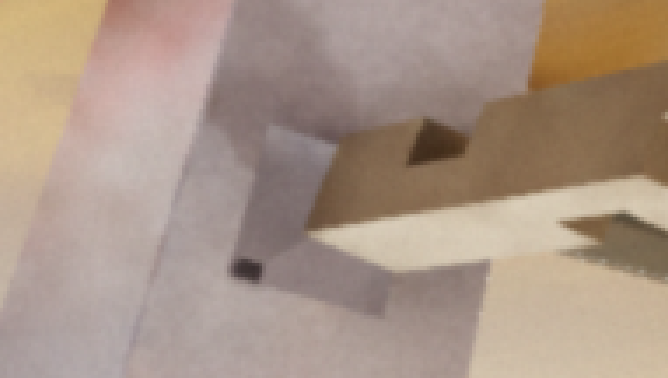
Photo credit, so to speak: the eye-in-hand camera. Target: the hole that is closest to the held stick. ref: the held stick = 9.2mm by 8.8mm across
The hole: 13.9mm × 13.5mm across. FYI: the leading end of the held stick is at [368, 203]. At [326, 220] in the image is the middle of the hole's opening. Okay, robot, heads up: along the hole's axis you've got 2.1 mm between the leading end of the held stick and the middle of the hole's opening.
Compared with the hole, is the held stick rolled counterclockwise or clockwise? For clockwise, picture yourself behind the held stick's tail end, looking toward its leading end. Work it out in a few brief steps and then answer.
Across its leading end, its midline runs from [349, 252] to [387, 155]
Matched to the hole, that would run from [352, 254] to [384, 154]
So it's rolled about 4° clockwise
Answer: Clockwise

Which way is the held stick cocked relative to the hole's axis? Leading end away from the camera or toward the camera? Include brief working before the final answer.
Leading end at [368, 203]
30 mm back along its center line: [554, 169]
If it were straight, that would be at [544, 96]
The difference has a component of 24.6 px toward the camera
At about 11.24 px/mm, that's 24.6 / 11.24 = 2.2 mm
Its tail end leans asin(2.2 / 30) = 4° that way, so its leading end points away from the camera
Answer: Away

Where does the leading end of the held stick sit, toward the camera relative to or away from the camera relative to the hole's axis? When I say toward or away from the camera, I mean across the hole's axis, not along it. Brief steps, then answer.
Leading end at [368, 203], hole at [326, 220]
Gap along the axis ≈ 2.1 mm
Pushed straight in, it lands at [357, 210]
Its miss has a component of 32.3 px away from the camera
Scale that way ≈ 11.0 px/mm
Offset = 32.3 / 11.0 = 2.9 mm
Answer: Away
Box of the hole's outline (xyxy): [226, 123, 417, 318]
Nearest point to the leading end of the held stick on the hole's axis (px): [336, 214]
